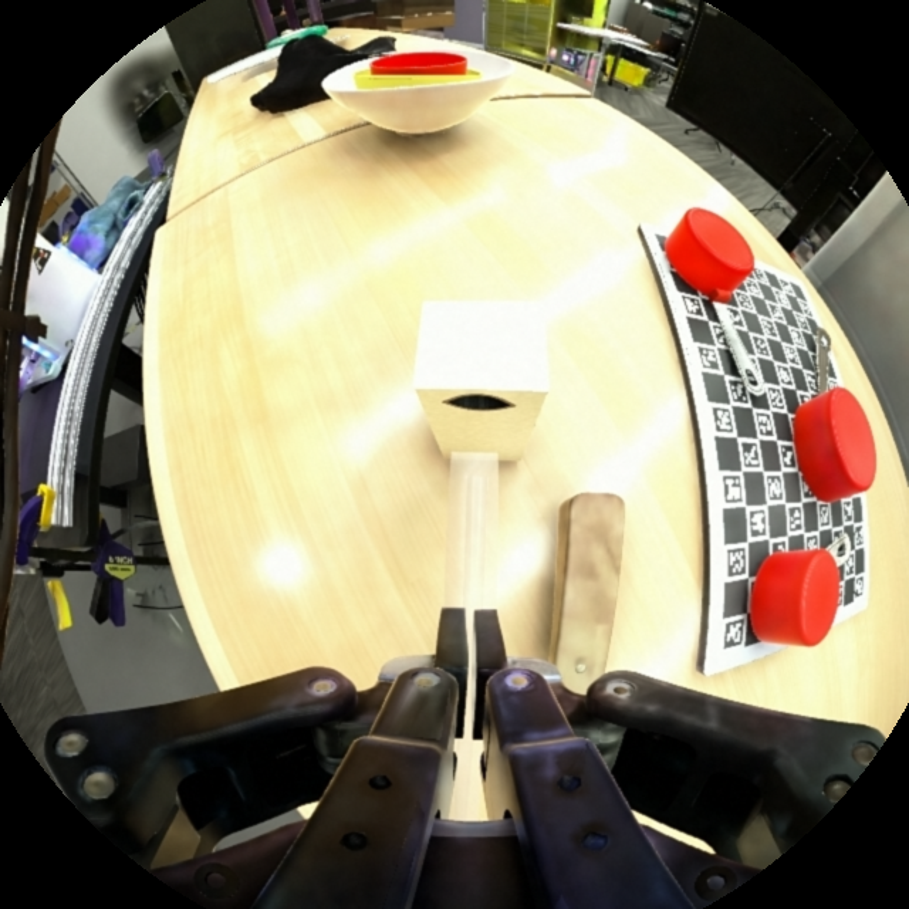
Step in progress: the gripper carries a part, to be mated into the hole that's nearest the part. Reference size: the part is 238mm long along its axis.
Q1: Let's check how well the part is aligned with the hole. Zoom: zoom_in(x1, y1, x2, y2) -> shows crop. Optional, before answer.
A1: zoom_in(370, 350, 670, 650)
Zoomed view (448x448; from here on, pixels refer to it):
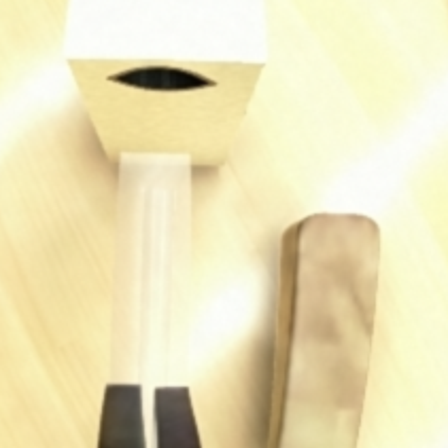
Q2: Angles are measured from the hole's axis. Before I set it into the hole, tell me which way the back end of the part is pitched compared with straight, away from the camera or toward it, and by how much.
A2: Away from the camera by 14.2°
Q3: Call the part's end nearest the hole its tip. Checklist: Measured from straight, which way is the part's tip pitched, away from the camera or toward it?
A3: The tip is pitched 14.2° toward the camera.
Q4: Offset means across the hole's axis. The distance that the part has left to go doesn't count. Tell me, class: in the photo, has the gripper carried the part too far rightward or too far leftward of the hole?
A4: It has carried it too far leftward.
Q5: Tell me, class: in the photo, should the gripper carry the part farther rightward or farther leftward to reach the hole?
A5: It should carry it farther rightward.
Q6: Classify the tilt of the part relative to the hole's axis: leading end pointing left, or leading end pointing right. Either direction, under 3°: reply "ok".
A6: ok
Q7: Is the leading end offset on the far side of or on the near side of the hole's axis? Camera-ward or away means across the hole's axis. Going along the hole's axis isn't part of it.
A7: Far side
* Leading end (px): [155, 153]
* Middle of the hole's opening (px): [162, 79]
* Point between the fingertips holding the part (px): [146, 427]
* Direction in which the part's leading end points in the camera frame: [0.02, -1.00, 0.01]
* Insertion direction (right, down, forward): [0.05, -0.97, 0.26]
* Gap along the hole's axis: 13.1 mm
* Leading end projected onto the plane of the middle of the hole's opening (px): [157, 90]
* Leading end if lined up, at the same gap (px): [160, 145]
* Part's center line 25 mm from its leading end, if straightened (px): [149, 282]
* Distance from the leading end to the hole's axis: 5.8 mm
